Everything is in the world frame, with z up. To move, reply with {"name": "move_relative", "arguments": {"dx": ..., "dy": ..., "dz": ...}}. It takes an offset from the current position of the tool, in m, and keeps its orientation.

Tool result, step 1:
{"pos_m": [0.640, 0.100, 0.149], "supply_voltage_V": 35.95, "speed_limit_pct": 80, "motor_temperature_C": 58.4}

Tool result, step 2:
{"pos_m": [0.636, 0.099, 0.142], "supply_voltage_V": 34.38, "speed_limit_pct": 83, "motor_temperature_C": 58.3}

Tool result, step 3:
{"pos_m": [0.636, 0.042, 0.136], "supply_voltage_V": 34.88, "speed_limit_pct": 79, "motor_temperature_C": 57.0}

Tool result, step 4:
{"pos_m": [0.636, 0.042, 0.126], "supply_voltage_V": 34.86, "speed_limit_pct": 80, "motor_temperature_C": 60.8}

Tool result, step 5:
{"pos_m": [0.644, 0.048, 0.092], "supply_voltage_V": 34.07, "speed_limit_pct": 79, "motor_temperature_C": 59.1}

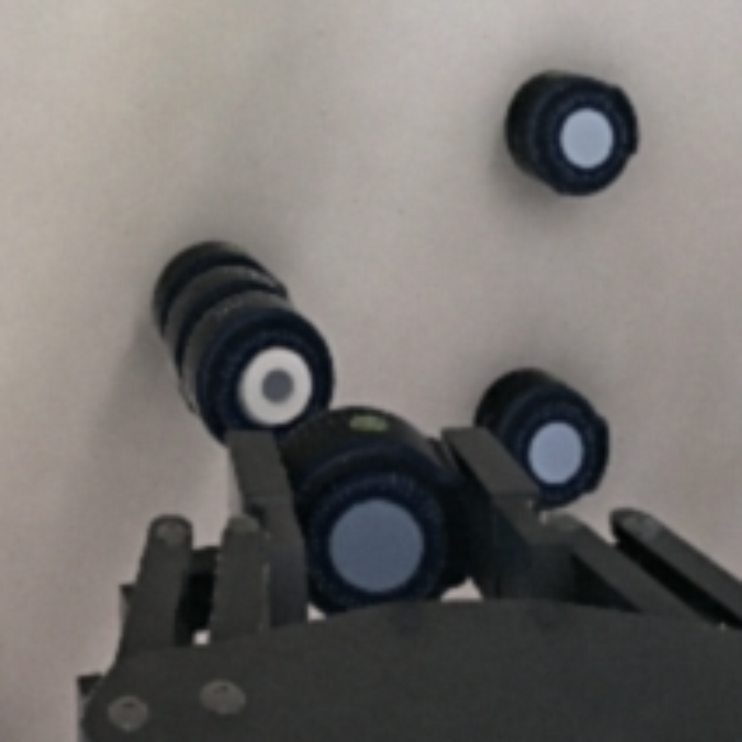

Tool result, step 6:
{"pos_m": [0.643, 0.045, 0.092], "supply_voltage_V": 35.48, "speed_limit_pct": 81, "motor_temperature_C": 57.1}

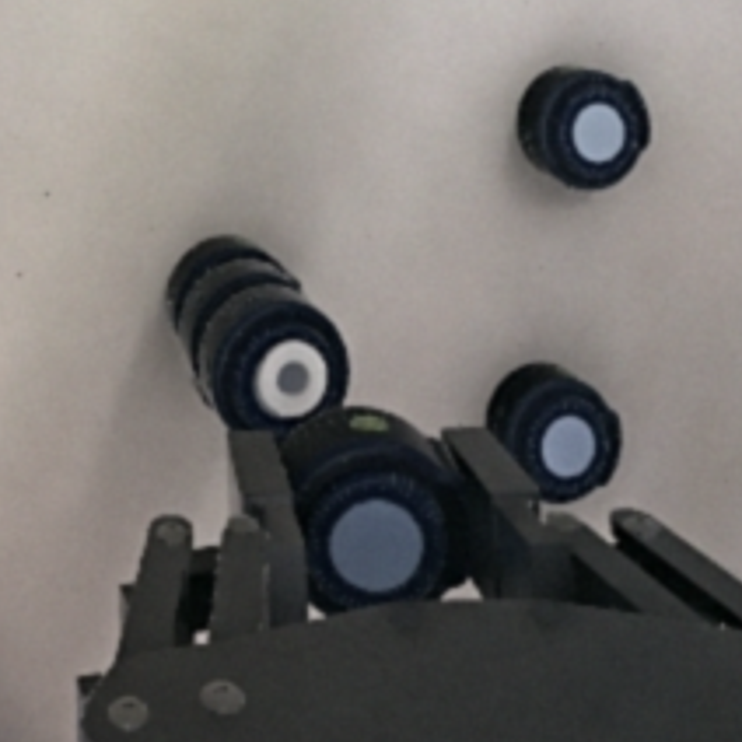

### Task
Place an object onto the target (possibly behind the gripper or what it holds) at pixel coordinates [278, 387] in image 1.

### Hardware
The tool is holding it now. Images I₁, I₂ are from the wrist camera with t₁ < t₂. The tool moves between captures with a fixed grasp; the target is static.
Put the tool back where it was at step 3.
{"name": "move_relative", "arguments": {"dx": -0.007, "dy": -0.003, "dz": 0.044}}
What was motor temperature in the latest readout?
57.1 C
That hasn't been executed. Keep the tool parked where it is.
{"name": "move_relative", "arguments": {"dx": 0.000, "dy": 0.000, "dz": 0.000}}
